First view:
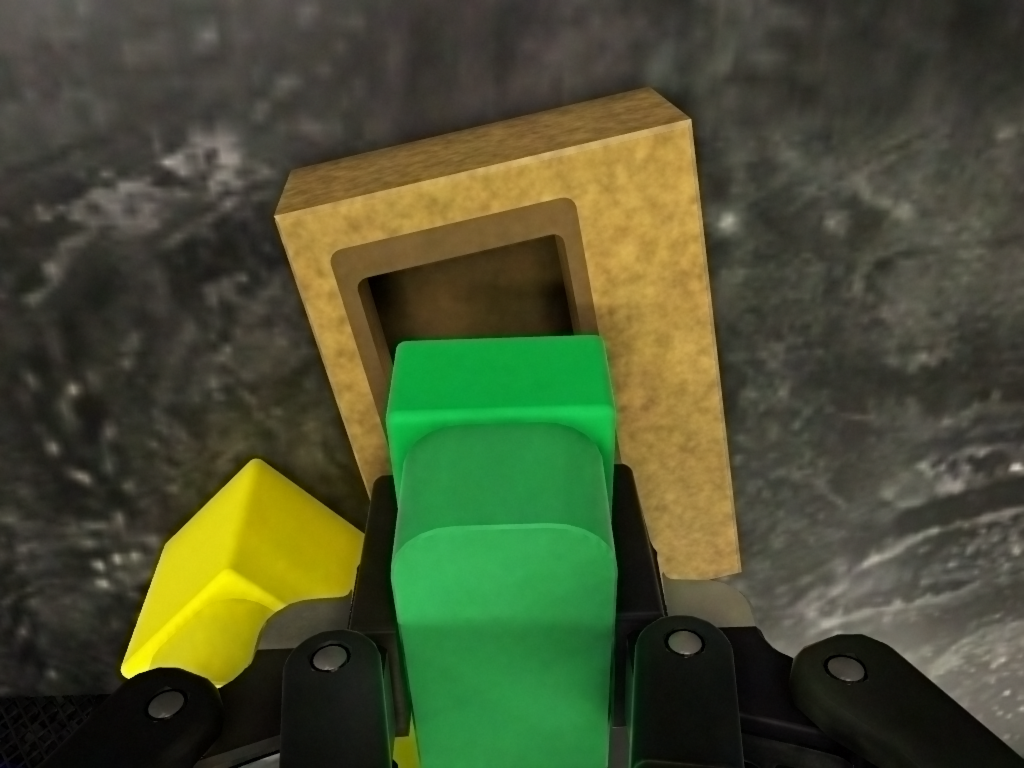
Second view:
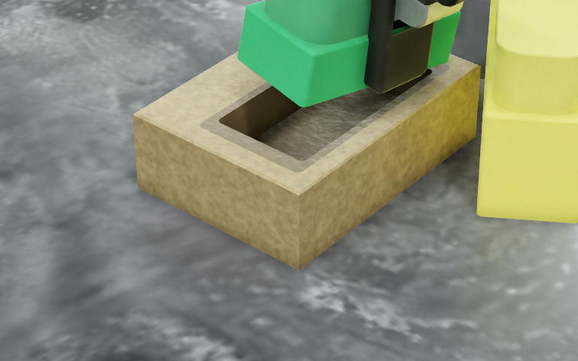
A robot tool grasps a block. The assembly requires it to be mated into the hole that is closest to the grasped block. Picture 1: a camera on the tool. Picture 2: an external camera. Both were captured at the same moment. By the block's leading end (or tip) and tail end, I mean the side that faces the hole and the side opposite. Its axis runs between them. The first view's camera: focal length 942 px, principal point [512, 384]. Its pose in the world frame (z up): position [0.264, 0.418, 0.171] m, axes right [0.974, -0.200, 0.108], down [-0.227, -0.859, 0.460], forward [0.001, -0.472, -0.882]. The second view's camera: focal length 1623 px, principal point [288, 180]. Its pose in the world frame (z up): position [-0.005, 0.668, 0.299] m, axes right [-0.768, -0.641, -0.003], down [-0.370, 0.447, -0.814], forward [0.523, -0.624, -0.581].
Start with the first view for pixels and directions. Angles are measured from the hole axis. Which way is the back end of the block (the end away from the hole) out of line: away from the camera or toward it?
Away from the camera
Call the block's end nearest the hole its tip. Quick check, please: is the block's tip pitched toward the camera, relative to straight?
Yes
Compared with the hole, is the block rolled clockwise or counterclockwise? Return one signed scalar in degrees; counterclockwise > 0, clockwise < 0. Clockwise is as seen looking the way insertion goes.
-9
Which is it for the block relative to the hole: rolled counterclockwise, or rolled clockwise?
Clockwise
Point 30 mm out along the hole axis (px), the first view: [520, 528]
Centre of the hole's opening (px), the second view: [328, 95]
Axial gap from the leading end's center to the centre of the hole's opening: 10.6 mm
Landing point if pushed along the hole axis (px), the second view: [344, 88]
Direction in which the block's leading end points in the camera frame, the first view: [-0.01, -0.59, 0.81]
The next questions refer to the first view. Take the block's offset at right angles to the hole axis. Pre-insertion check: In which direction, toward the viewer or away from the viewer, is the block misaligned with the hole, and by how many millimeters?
Away from the viewer, 6.4 mm
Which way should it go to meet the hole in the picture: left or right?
Right
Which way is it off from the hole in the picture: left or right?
Left
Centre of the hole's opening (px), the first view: [500, 428]
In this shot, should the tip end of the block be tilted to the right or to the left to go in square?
It should be tilted to the left.
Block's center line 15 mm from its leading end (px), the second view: [354, 17]
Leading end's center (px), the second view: [344, 59]
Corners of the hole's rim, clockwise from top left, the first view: [354, 280], [562, 231], [622, 550], [449, 591]
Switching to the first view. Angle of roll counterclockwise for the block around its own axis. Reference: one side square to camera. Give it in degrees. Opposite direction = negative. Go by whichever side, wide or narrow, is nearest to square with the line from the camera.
1
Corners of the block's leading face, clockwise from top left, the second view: [234, 57], [382, 15], [450, 61], [302, 108]
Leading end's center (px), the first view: [506, 492]
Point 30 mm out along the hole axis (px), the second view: [329, 11]
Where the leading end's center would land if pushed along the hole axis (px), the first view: [500, 459]
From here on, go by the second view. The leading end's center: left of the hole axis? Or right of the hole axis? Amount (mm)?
5.0 mm right
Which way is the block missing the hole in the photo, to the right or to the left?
It's missing it to the right.
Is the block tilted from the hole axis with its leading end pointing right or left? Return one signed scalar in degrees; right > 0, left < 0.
-10
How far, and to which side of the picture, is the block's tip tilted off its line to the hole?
10° to the left
